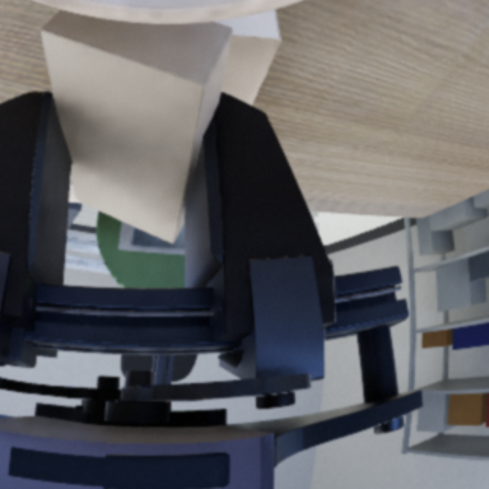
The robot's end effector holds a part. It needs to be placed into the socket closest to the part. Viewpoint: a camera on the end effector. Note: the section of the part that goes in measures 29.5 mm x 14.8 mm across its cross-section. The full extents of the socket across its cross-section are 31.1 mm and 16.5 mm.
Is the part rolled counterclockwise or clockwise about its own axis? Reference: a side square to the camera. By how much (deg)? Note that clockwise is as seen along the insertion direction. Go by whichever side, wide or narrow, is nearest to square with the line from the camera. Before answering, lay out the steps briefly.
Across its leading end, its midline runs from (89, 179) to (185, 221)
Square to the camera, that would run from (82, 199) to (189, 199)
So it's rolled about 27° clockwise
So: 27 degrees clockwise

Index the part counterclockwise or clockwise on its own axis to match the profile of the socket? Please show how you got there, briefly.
Across its leading end, its midline runs from (89, 179) to (185, 221)
Matched to the socket, that would run from (82, 195) to (189, 204)
So it's rolled about 21° clockwise
So: Counterclockwise

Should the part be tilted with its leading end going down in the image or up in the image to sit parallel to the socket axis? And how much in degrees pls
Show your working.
Leading end at (135, 200)
50 mm back along its center line: (135, 70)
If it were straight, that would be at (131, 117)
The difference has a component of 49.6 px up in the image
At about 4.95 px/mm, that's 49.6 / 4.95 = 10.0 mm
Its tail end leans asin(10.0 / 50) = 12° that way, so its leading end points down in the image
So: 12 degrees up

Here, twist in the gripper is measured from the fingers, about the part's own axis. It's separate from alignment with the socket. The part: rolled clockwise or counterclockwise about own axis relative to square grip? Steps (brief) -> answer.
Across its leading end, its midline runs from (89, 179) to (185, 221)
Square in the fingers, that would run from (82, 199) to (189, 200)
So it's rolled about 26° clockwise
So: Clockwise
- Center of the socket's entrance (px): (176, 225)
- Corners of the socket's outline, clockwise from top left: (134, 200), (220, 205), (219, 250), (129, 245)

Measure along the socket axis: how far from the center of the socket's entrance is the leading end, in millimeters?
Hard to tell from nearly end-on: roughly 31 to 47 mm. A side view would help.
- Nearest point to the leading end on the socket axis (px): (185, 197)
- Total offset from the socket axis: 13.7 mm
